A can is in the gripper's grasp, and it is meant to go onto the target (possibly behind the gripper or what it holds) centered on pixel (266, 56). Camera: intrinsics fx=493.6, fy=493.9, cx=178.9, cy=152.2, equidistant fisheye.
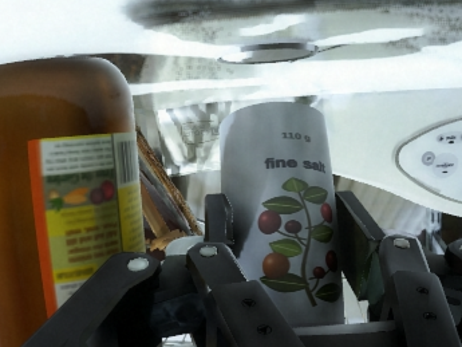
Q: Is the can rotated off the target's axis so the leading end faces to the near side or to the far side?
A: far side

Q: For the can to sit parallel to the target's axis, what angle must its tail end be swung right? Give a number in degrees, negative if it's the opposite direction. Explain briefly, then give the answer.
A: Leading end at (272, 127)
50 mm back along its center line: (281, 259)
If it were straight, that would be at (278, 257)
The difference has a component of 2.9 px right
At about 2.73 px/mm, that's 2.9 / 2.73 = 1.1 mm
Its tail end leans asin(1.1 / 50) = 1° that way, so its leading end points left
Final answer: -1

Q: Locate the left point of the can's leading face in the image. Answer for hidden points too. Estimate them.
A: (219, 132)

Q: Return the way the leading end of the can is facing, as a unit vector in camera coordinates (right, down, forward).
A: [0.00, -0.92, 0.40]

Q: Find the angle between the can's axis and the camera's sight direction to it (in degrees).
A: 64

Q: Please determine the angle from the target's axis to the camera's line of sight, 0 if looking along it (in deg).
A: 82

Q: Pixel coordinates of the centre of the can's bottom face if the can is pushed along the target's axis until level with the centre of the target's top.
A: (267, 56)
